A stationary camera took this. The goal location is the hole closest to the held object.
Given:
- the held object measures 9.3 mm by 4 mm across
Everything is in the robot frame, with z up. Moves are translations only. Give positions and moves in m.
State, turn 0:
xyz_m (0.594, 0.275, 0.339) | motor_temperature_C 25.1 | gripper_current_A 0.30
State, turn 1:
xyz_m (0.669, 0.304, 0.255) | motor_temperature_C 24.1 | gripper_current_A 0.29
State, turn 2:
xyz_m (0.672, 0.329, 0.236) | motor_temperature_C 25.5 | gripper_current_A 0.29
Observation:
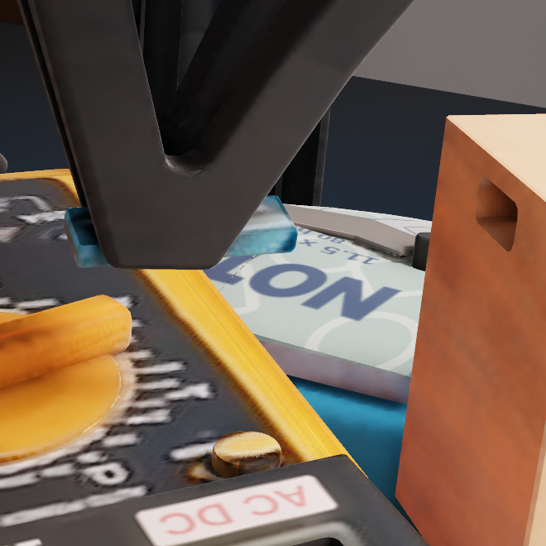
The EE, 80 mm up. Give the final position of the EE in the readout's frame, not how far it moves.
(0.672, 0.329, 0.316)
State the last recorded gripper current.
0.29 A
